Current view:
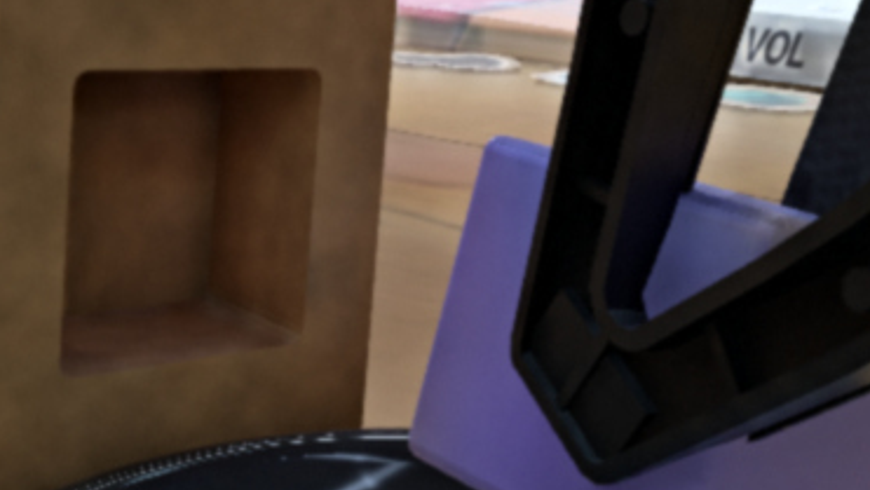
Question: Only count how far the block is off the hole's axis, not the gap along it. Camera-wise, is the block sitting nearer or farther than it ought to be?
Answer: farther

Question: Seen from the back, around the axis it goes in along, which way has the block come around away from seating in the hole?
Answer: Clockwise

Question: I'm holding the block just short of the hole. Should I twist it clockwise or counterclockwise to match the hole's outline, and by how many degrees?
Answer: Counterclockwise, 12 degrees.

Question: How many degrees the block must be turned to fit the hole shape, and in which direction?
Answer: 12° counterclockwise
